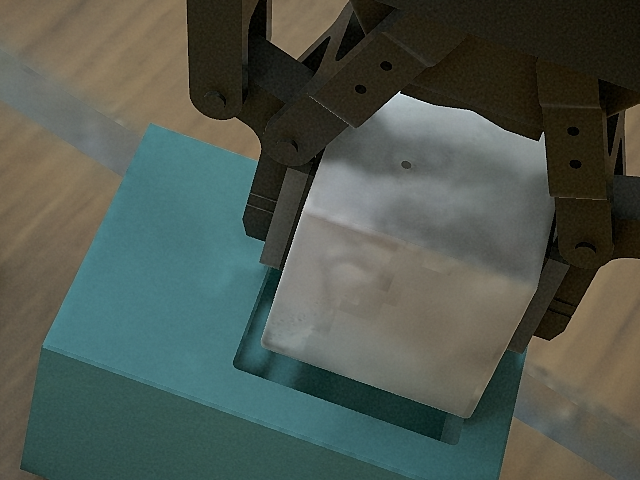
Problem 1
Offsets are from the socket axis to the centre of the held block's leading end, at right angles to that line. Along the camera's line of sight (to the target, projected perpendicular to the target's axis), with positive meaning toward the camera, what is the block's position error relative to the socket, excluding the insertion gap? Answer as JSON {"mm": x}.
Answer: {"mm": -4.5}

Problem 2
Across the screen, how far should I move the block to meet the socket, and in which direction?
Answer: 2.5 mm to the left

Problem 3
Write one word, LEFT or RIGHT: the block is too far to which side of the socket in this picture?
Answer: RIGHT
